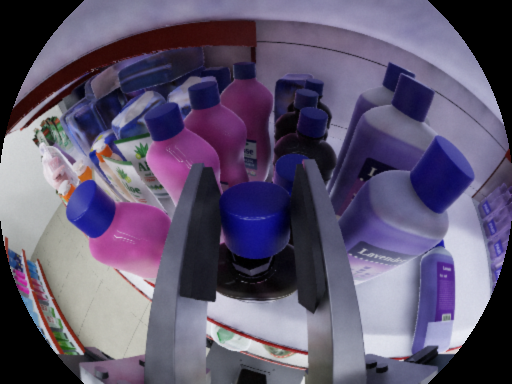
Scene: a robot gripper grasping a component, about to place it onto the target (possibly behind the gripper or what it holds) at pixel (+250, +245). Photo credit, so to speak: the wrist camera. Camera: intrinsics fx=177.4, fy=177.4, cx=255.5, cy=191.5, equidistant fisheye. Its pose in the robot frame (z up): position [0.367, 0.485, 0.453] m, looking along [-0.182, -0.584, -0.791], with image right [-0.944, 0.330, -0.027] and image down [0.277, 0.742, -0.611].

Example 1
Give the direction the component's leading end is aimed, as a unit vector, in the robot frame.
[0.11, 0.37, -0.92]
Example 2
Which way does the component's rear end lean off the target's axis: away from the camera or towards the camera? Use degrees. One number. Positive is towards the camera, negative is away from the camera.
-23
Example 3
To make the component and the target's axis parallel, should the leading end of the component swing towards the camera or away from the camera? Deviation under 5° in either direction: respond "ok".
away
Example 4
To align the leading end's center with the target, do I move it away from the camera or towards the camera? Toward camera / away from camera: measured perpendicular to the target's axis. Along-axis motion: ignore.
towards
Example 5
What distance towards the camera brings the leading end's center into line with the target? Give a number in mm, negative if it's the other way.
2.0
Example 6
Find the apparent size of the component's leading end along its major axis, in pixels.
66 px
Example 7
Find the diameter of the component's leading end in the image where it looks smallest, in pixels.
45 px
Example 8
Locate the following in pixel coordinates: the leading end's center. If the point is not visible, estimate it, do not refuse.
(256, 233)
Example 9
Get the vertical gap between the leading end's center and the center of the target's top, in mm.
8.9 mm
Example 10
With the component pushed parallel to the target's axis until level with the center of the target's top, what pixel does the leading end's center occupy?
(257, 241)
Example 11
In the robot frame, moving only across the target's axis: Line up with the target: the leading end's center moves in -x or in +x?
+x
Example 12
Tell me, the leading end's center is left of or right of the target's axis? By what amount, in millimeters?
right, 3.3 mm
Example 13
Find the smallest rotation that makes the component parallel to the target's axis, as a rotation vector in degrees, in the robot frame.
[-22, 7, 0]
